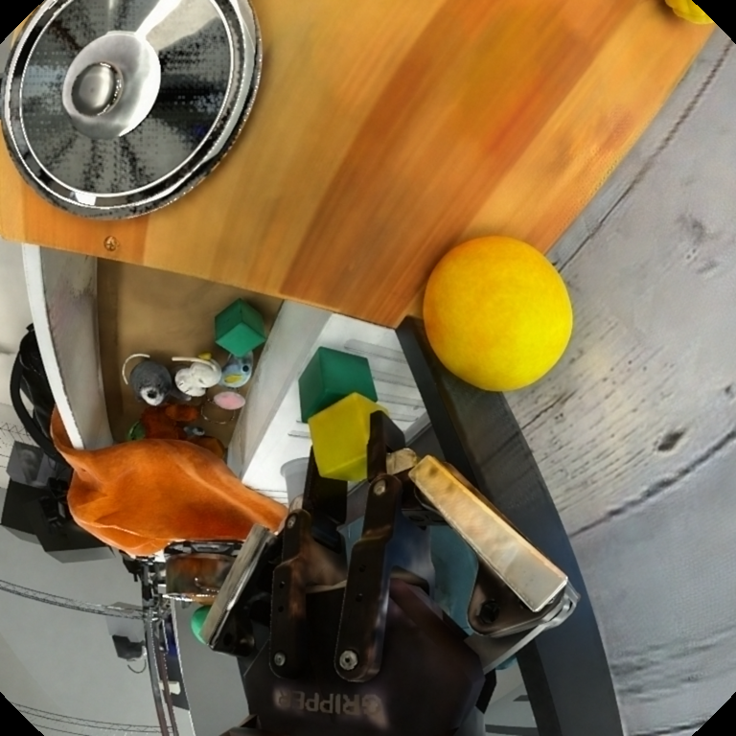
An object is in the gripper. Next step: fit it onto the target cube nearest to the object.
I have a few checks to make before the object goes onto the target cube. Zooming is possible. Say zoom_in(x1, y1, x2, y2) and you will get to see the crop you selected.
zoom_in(300, 340, 460, 500)
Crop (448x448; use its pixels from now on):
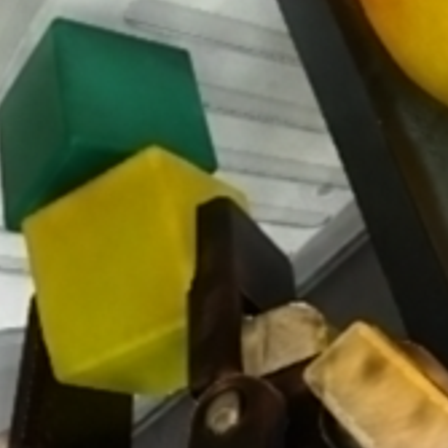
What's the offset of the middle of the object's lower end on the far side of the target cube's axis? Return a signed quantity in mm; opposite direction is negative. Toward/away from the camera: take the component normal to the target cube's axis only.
-2.9
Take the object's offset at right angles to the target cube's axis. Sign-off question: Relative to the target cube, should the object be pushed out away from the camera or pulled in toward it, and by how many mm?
Out away from the camera, 2.9 mm
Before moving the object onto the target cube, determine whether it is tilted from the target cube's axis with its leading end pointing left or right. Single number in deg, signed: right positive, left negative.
-2.7
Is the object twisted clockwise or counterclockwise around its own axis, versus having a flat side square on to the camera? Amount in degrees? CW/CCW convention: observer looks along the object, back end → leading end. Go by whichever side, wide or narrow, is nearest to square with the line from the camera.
counterclockwise, 29.7°
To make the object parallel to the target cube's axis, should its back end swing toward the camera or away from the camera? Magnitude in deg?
toward, 5.4°
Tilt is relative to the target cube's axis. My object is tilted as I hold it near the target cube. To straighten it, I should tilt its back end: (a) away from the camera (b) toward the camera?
b
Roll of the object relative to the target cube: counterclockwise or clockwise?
clockwise
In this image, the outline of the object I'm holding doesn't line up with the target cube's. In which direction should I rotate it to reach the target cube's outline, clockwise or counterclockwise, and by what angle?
Counterclockwise, 24.2°.
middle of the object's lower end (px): (135, 204)
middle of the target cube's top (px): (111, 204)
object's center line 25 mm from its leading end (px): (171, 338)
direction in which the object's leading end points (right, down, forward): [-0.25, -0.80, 0.54]
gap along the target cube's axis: 2.9 mm
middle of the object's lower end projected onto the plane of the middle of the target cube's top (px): (132, 191)
